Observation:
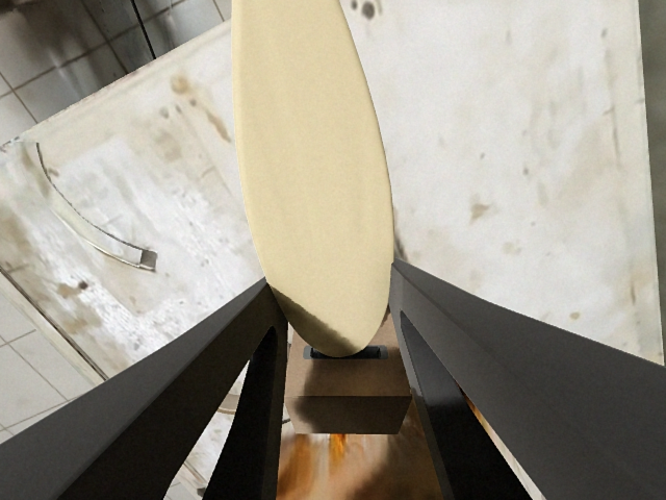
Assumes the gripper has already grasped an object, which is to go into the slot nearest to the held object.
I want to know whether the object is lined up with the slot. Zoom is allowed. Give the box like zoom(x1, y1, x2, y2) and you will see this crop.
zoom(170, 40, 530, 400)
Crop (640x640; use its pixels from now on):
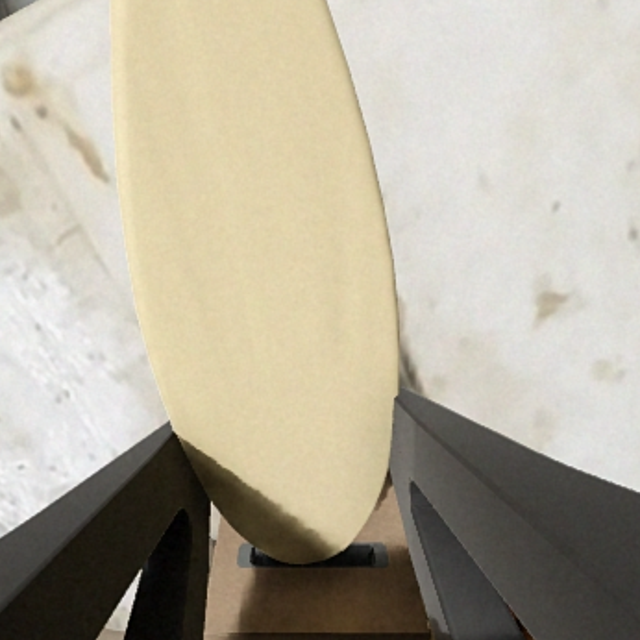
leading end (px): (313, 555)
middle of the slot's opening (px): (312, 555)
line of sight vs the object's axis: 23°
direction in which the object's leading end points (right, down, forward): [0.11, 0.72, 0.68]
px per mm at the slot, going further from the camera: 3.9
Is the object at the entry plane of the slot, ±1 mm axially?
no
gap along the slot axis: 6.0 mm
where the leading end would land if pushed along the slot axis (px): (313, 569)
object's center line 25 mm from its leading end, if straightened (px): (313, 484)
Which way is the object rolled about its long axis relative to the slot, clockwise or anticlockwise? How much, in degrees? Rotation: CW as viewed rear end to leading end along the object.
9° anticlockwise
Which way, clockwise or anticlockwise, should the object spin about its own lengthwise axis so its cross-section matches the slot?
clockwise
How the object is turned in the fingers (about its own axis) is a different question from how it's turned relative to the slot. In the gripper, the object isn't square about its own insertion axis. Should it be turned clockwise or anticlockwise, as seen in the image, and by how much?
clockwise, 5°
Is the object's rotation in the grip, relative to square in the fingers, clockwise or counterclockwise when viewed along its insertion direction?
Counterclockwise
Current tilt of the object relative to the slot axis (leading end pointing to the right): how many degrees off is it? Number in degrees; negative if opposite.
+4
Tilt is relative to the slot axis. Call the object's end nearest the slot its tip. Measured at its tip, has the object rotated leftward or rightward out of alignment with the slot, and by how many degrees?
Rightward, 4°
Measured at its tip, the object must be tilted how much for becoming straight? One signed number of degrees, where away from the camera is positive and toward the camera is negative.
-7°
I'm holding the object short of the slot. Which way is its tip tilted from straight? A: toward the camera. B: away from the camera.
B
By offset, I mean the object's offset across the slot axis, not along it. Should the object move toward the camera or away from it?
away
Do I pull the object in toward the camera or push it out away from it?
Push it out away from the camera, 3.5 mm.
